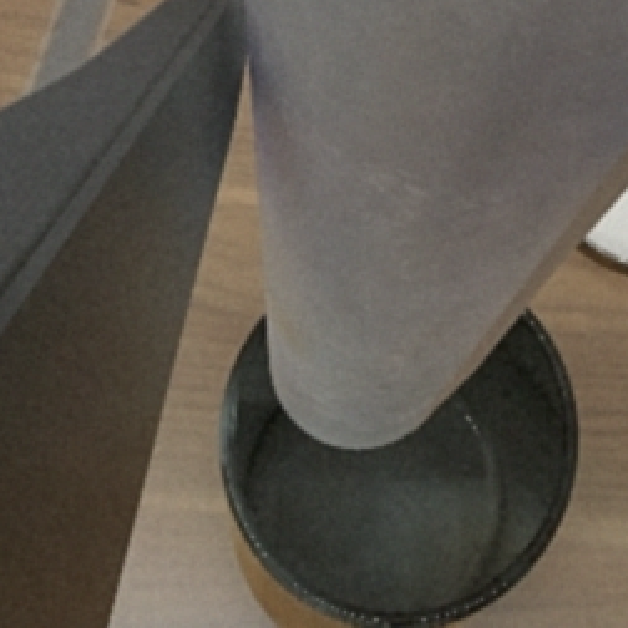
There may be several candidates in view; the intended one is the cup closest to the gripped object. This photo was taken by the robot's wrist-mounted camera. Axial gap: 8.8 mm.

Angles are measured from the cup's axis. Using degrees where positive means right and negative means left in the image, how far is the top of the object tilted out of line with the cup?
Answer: 2°
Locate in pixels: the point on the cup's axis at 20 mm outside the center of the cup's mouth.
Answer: (412, 398)
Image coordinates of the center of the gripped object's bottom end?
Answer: (361, 352)
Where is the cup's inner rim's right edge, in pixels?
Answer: (565, 470)
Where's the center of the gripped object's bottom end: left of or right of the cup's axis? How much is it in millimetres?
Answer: 15 mm left
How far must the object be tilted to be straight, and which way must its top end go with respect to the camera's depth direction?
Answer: 6 degrees, top end away from the camera
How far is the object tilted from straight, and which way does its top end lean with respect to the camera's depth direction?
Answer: 6 degrees, top end toward the camera
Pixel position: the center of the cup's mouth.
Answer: (403, 419)
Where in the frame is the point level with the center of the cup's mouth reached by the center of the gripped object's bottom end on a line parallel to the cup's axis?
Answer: (358, 362)
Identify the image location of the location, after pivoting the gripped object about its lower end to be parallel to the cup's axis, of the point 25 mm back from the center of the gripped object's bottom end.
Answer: (368, 319)
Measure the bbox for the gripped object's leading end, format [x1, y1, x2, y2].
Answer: [269, 262, 450, 449]
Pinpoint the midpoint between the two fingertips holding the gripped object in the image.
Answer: (450, 1)
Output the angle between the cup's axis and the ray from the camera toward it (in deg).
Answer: 15
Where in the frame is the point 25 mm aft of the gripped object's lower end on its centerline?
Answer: (368, 330)
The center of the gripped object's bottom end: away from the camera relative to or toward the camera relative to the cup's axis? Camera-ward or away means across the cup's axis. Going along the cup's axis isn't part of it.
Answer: away
